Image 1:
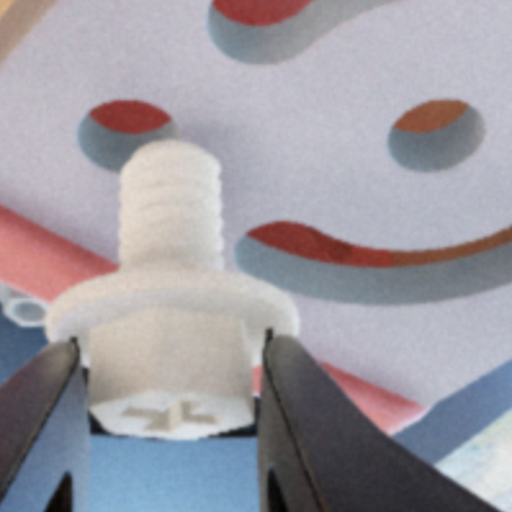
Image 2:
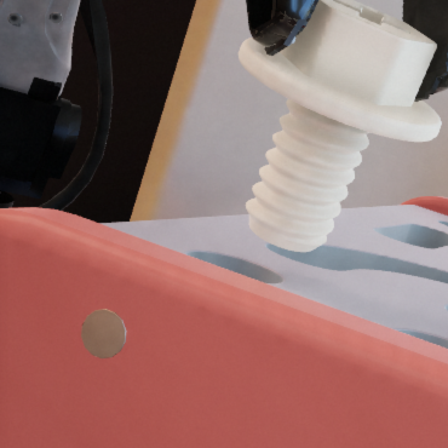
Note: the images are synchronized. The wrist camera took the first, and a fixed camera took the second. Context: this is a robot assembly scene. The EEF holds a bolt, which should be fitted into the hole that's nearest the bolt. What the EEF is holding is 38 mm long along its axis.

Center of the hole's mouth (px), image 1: (128, 138)
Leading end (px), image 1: (173, 160)
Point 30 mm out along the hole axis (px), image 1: (120, 300)
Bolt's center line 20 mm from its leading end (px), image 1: (174, 286)
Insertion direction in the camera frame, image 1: [0.01, -0.62, 0.79]
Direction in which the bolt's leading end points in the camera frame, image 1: [-0.01, -0.77, 0.64]
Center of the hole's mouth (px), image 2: (235, 266)
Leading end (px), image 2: (284, 234)
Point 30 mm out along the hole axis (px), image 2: (291, 84)
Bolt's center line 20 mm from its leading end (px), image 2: (329, 123)
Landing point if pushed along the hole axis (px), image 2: (272, 272)
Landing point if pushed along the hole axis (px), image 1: (173, 129)
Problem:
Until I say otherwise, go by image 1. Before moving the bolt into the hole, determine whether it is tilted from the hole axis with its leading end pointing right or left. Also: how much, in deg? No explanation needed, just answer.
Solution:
1.2 deg left
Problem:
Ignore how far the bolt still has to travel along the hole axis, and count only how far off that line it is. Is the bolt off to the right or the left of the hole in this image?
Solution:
The right
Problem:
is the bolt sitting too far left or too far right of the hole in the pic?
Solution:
too far right
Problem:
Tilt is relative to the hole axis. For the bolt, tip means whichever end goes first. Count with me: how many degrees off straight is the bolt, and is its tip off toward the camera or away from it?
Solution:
12.0 degrees, toward the camera.
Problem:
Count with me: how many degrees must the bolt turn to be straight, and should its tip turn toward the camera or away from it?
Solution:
12.0 degrees, away from the camera.
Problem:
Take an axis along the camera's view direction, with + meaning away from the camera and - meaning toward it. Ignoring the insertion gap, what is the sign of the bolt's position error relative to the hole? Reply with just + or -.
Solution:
-
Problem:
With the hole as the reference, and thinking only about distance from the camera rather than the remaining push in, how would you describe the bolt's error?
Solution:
Closer to the camera than the target
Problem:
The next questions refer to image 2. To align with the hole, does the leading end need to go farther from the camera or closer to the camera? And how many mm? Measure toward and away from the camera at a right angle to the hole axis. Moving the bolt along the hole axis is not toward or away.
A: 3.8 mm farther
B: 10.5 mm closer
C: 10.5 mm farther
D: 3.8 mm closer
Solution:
D
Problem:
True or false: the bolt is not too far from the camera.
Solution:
False
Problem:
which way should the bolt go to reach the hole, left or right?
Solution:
left
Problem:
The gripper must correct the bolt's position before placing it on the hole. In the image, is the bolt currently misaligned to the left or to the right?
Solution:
To the right
